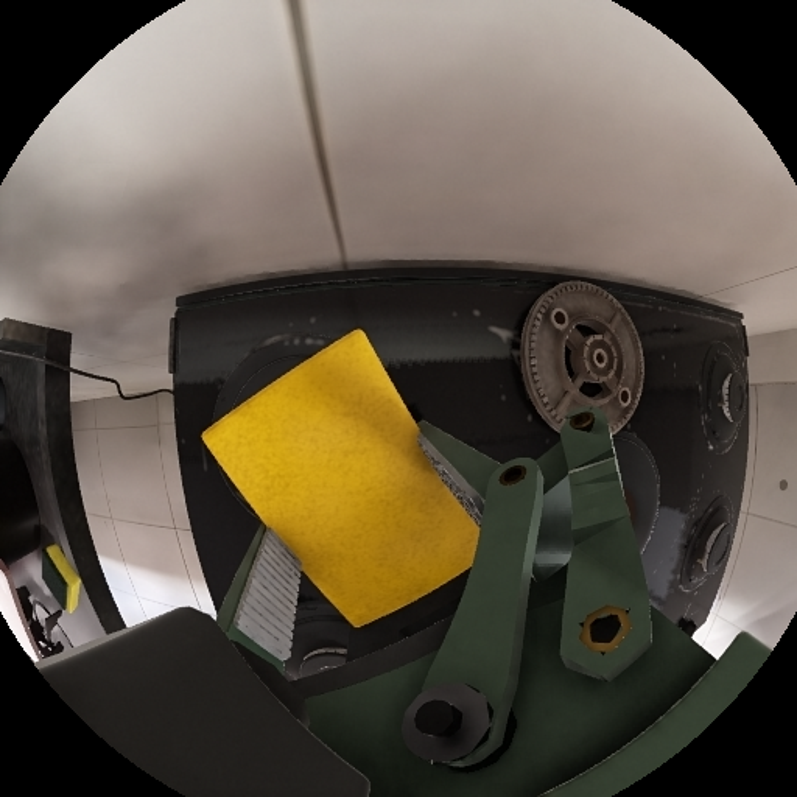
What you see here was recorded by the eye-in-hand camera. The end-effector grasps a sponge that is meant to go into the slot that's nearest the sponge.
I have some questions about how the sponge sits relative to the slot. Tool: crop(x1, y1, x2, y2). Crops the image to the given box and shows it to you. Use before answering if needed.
crop(250, 310, 710, 770)
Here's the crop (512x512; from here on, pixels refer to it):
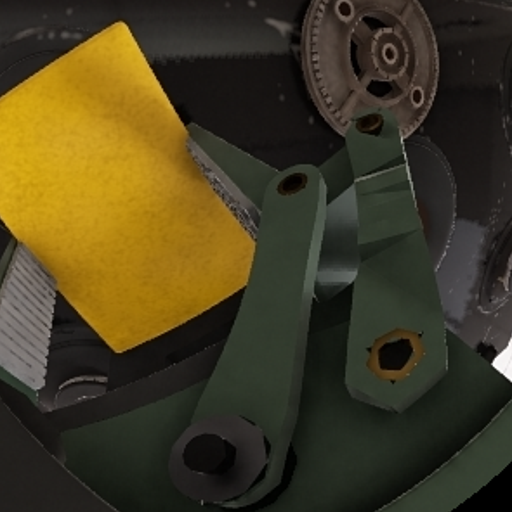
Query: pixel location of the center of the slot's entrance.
(239, 330)
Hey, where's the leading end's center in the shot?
(190, 305)
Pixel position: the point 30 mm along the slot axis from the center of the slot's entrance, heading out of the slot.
(207, 290)
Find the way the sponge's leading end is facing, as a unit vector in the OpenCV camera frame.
[0.52, 0.85, 0.12]
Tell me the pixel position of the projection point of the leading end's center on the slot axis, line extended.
(213, 298)
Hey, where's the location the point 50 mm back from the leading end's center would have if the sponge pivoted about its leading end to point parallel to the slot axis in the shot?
(126, 223)
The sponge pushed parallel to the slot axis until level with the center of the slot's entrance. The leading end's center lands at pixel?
(217, 336)
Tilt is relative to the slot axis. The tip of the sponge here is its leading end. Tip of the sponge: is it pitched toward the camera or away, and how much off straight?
Away, 5°
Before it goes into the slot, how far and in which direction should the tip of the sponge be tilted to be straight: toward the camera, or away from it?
5° toward the camera
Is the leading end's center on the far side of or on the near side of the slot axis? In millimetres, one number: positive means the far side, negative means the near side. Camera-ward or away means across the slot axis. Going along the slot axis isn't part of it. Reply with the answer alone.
7
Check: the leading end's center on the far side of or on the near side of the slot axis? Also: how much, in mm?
far side, 7 mm
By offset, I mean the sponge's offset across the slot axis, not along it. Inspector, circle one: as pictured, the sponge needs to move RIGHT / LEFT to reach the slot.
Right
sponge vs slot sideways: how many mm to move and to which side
10 mm, right
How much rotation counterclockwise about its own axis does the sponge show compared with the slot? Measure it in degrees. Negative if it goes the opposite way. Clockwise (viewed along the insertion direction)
0
